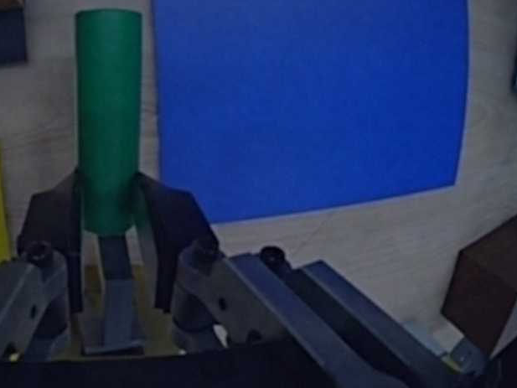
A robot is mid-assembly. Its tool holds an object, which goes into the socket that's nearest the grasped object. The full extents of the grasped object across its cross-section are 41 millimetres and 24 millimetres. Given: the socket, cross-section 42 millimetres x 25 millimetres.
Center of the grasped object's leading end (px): [105, 315]
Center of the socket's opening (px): [109, 322]
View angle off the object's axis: 48°
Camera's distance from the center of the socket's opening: 16.5 cm
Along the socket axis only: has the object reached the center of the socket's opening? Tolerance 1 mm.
No
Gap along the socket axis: 6.9 mm
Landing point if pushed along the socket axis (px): [104, 327]
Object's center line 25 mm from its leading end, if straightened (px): [106, 264]
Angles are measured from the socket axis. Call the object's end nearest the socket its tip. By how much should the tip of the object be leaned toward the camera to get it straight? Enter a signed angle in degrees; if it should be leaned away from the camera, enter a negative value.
2°
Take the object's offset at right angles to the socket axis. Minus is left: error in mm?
-1.9 mm
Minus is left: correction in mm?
1.9 mm
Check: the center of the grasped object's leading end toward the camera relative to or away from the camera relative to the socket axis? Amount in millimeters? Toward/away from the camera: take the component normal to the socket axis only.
Toward, 3.5 mm
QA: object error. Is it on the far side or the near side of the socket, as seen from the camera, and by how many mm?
Near side, 3.5 mm
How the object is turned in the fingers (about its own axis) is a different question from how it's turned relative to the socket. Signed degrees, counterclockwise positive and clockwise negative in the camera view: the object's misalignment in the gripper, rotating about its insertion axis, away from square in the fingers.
10°
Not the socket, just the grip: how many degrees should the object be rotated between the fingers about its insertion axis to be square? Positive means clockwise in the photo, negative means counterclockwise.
10°
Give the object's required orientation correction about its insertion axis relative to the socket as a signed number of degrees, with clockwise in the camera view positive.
10°
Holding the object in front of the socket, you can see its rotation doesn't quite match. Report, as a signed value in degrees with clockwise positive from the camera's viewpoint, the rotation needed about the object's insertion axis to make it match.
+10 degrees
